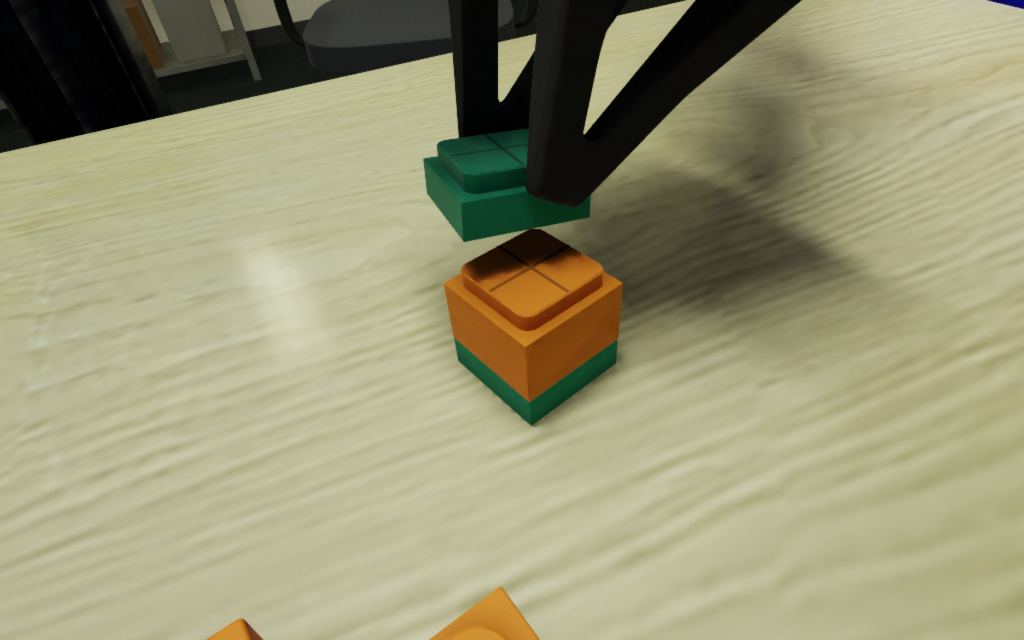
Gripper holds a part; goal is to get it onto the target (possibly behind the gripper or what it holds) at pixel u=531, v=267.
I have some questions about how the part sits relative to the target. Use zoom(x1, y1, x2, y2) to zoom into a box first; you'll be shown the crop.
zoom(360, 70, 670, 380)
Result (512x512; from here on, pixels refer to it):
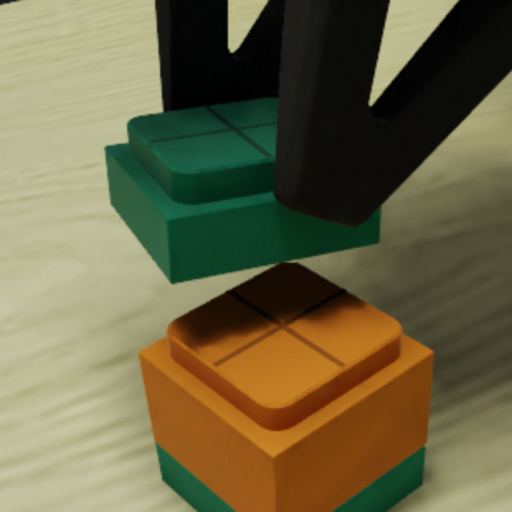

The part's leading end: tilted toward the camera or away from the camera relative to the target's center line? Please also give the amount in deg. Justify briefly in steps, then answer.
If it were straight, the part would be seen about 59° from end-on
It's seen about 67° from end-on
Its upper end leans 67 - 59 = 8° away from the camera, so its leading end points toward the camera
Answer: 8° toward

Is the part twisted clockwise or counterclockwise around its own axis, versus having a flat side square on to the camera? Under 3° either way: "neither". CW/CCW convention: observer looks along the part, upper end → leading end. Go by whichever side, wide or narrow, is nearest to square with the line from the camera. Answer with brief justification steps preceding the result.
Across its leading end, its midline runs from [138, 240] to [332, 205]
Square to the camera, that would run from [134, 225] to [342, 219]
So it's rolled about 21° counterclockwise
Answer: counterclockwise

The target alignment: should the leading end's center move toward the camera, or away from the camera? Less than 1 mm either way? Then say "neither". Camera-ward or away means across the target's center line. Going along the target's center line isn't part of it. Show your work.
Leading end at [238, 222], target at [282, 325]
Gap along the axis ≈ 9.0 mm
Pushed straight on, it lands at [242, 272]
Its miss has a component of 56.3 px away from the camera
Scale that way ≈ 3.85 px/mm
Offset = 56.3 / 3.85 = 14.6 mm
Answer: toward

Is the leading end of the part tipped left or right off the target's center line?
left

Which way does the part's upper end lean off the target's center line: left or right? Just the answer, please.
right

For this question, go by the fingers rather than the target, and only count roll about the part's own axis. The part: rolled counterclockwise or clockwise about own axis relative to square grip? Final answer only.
clockwise

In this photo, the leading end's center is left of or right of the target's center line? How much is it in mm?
5.6 mm left

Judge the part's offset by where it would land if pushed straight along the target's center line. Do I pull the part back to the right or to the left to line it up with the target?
right

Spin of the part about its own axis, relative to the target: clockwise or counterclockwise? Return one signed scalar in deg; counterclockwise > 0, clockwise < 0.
-18
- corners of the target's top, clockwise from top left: [155, 325], [289, 253], [413, 326], [273, 413]
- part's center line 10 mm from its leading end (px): [236, 158]
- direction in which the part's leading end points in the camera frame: [0.02, 0.83, 0.56]
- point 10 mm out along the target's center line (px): [279, 269]
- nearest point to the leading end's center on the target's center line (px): [279, 274]
